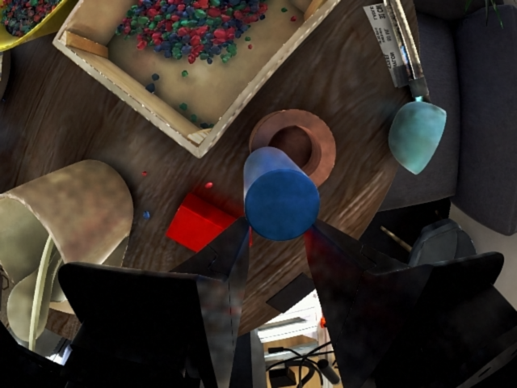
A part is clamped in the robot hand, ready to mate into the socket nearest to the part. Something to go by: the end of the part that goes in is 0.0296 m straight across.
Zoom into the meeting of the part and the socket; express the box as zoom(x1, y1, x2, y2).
zoom(170, 50, 360, 240)
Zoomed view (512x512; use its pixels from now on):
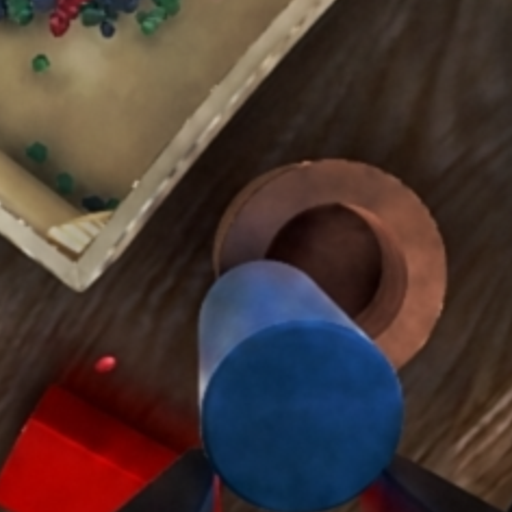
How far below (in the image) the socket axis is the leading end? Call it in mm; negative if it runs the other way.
+9.9
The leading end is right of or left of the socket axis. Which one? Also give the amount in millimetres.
16.9 mm left
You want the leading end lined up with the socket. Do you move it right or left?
right
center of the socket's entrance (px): [336, 279]
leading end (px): [264, 324]
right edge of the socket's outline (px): [408, 280]
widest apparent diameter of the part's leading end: 130 px
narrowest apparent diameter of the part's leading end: 126 px
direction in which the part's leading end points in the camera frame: [-0.06, -0.32, 0.95]
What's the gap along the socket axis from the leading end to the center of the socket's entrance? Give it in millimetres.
Unclear from nearly end-on: roughly 0 to 11 mm. A side view would settle it.
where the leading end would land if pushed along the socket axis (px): [262, 321]
